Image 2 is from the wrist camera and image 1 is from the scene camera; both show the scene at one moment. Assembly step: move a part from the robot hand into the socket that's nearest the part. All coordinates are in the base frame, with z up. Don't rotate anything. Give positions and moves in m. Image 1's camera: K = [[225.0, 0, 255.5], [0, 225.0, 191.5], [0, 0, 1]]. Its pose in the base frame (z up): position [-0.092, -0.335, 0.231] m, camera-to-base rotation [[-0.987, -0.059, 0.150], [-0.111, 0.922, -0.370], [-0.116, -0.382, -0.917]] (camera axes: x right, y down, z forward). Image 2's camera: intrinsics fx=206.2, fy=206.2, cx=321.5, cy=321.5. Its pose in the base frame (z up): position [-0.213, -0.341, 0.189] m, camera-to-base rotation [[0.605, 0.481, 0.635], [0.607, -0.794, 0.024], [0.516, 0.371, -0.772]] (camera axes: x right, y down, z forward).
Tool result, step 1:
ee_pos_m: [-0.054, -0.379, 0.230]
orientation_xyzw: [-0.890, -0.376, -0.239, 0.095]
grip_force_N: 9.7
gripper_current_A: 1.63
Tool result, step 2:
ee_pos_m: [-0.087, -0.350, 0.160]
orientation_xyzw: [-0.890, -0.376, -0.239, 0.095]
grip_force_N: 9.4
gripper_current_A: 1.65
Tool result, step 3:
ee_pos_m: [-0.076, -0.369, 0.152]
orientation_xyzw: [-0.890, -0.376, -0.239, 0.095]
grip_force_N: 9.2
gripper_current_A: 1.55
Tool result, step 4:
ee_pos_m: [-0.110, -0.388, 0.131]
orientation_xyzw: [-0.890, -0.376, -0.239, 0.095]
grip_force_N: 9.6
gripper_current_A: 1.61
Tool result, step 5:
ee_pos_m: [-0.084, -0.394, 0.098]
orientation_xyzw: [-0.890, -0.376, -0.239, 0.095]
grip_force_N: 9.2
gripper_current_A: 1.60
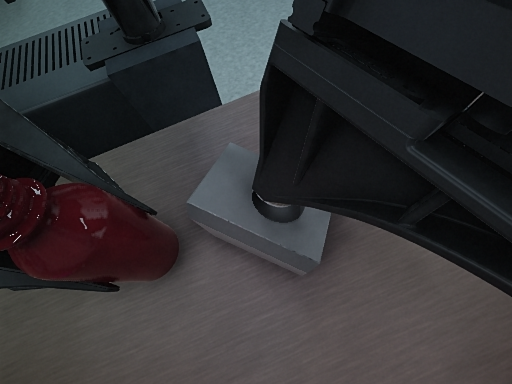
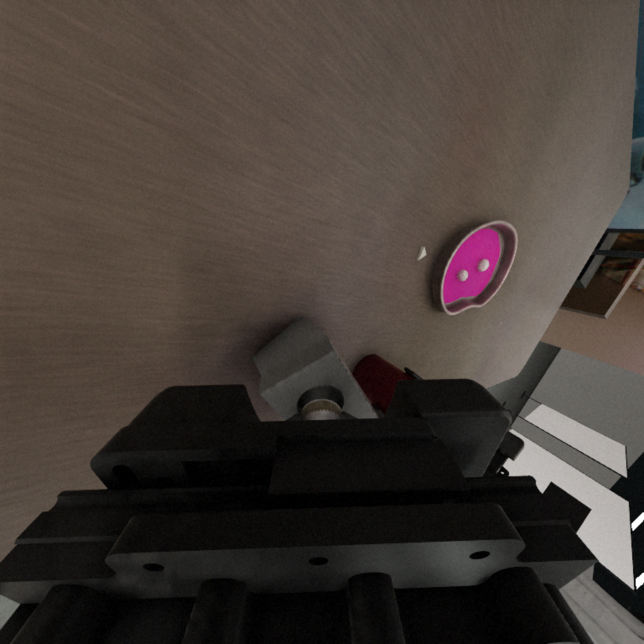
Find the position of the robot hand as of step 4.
[-0.110, -0.388, 0.131]

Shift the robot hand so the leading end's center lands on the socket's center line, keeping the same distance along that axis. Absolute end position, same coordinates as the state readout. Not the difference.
[-0.088, -0.390, 0.098]

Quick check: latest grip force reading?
9.2 N
